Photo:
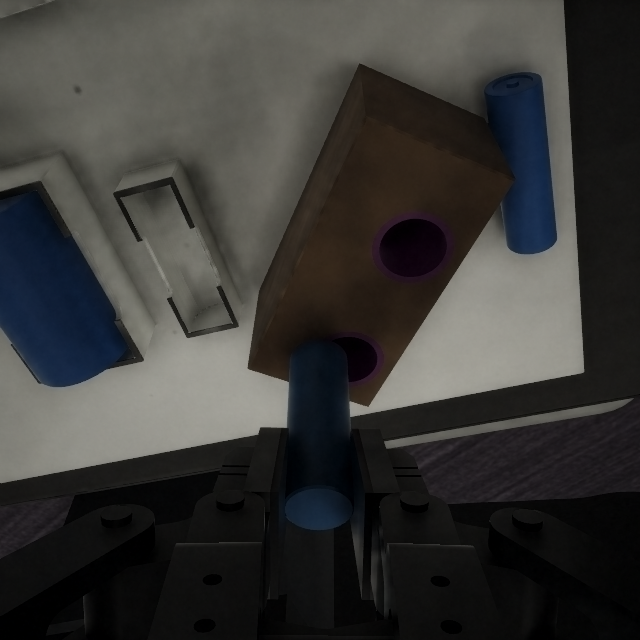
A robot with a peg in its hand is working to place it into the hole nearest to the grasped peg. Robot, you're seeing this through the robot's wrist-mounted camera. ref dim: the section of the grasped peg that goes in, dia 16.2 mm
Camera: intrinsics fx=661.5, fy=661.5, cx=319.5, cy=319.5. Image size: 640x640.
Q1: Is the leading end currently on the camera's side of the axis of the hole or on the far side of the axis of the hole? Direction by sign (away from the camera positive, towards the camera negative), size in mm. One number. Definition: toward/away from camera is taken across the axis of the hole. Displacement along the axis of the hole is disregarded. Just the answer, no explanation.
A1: -1.9
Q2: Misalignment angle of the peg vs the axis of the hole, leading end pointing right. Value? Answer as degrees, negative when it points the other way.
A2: -1
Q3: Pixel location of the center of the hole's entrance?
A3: [347, 360]
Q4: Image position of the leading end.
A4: [318, 359]
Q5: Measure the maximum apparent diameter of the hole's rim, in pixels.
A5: 59 px
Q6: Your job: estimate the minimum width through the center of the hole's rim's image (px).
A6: 45 px
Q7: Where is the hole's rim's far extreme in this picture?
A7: [347, 382]
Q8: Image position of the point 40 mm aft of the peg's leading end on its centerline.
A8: [319, 473]
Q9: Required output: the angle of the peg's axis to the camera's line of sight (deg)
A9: 41 degrees
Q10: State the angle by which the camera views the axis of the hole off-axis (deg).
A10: 41 degrees
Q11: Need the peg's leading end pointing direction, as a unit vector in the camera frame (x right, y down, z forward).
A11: [-0.01, -0.61, 0.79]
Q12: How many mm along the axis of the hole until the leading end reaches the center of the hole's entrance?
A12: 2.0 mm
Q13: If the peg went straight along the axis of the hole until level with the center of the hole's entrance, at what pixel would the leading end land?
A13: [318, 355]
